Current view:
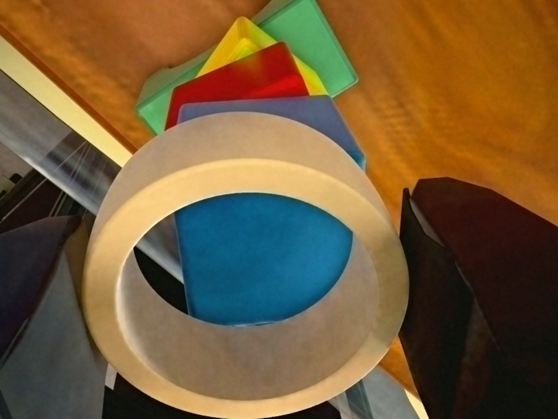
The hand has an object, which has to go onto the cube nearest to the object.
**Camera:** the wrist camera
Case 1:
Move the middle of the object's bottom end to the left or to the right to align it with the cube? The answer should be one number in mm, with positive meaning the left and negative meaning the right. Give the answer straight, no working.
-3.9
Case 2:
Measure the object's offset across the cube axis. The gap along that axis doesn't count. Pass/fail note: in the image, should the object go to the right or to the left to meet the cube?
To the right
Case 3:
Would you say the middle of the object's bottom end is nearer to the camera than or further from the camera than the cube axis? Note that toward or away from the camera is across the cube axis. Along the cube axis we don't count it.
Nearer
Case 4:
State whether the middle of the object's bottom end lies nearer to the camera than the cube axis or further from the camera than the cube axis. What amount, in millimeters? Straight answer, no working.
3.9 mm nearer
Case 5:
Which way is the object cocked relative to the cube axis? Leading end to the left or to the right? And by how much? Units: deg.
0°
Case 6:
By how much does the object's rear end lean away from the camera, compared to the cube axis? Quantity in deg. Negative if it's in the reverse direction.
1
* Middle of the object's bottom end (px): (245, 242)
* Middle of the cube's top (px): (272, 250)
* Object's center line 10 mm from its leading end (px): (249, 284)
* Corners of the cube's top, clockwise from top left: (164, 168), (368, 153), (360, 318), (189, 333)
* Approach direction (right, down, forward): [-0.10, -0.49, 0.86]
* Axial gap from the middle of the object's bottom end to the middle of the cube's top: 2.7 mm
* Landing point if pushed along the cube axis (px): (244, 232)
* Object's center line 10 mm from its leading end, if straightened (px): (248, 283)
